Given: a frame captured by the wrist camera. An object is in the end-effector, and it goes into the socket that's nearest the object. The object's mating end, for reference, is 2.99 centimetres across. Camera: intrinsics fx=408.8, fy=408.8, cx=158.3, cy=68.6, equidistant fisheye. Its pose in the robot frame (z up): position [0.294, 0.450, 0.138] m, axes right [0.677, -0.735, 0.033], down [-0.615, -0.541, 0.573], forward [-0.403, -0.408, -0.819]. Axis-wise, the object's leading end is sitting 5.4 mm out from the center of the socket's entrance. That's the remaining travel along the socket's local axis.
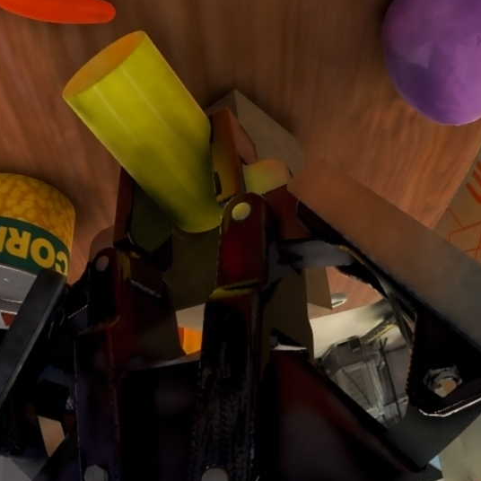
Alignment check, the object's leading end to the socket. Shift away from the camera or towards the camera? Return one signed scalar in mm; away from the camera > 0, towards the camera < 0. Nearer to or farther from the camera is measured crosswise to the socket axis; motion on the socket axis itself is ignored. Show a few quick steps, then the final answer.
Leading end at x=211, y=197, socket at x=198, y=201
Gap along the axis ≈ 5.4 mm
Pushed straight in, it lands at x=221, y=203
Its miss has a component of 21.6 px towards the camera
Scale that way ≈ 1.79 px/mm
Offset = 21.6 / 1.79 = 12.1 mm
Answer: +12.1
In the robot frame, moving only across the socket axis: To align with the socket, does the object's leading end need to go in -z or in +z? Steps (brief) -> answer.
Move down in the image ≈ 3.3 mm, along [-0.76, 0.00, 0.65]
Move away from the camera ≈ 12.1 mm, along [-0.65, 0.00, -0.76]
z: 3.3 × 0.65 + 12.1 × -0.76 = -7.1 mm
Answer: -z
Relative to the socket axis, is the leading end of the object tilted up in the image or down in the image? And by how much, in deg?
down, 17°
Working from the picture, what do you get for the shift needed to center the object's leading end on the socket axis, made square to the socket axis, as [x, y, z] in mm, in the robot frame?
[-10.4, 0.0, -7.1]
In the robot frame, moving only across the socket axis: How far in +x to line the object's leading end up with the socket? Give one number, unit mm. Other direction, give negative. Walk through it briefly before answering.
Move down in the image ≈ 3.3 mm, along [-0.76, 0.00, 0.65]
Move away from the camera ≈ 12.1 mm, along [-0.65, 0.00, -0.76]
x: 3.3 × -0.76 + 12.1 × -0.65 = -10.4 mm
Answer: -10.4
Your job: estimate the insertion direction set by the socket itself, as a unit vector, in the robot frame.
[0.00, -1.00, 0.00]
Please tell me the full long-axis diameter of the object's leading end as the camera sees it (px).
87 px
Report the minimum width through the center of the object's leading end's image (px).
52 px
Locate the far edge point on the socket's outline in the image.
x=177, y=189
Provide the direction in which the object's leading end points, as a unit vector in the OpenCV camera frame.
[0.57, 0.76, 0.31]
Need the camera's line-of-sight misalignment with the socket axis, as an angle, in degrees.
51°
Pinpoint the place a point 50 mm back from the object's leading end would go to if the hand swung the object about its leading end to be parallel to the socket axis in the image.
x=91, y=127
